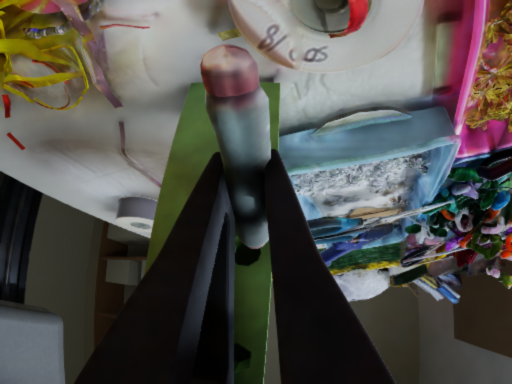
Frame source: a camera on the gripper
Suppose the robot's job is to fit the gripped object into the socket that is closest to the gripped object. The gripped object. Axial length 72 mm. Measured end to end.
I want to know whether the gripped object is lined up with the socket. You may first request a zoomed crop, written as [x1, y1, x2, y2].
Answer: [170, 180, 320, 330]
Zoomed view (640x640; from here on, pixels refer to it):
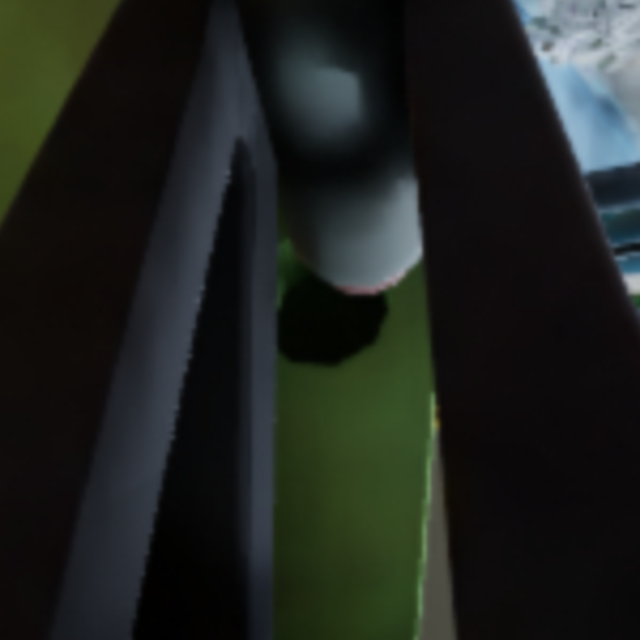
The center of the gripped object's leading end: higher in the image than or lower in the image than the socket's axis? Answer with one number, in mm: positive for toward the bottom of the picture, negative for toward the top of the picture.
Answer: -3
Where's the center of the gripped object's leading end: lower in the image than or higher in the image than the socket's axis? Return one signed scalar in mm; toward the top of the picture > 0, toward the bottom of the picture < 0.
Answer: 3
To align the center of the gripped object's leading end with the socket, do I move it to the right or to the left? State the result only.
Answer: left
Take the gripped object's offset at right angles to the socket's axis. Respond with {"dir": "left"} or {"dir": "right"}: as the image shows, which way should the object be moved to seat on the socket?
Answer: {"dir": "left"}
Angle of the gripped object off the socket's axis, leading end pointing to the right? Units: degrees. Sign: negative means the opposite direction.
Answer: 2
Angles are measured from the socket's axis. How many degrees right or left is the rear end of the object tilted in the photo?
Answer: 2° left.
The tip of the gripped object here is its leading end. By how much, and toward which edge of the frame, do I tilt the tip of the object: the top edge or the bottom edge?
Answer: 14° toward the top edge
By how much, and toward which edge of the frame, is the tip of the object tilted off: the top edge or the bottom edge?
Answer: 14° toward the bottom edge
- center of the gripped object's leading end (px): [365, 264]
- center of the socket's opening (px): [319, 296]
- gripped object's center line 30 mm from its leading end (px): [334, 61]
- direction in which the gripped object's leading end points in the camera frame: [0.07, 0.61, 0.79]
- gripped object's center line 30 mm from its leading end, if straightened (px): [347, 161]
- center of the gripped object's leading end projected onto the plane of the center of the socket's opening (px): [366, 266]
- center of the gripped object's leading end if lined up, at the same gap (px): [319, 294]
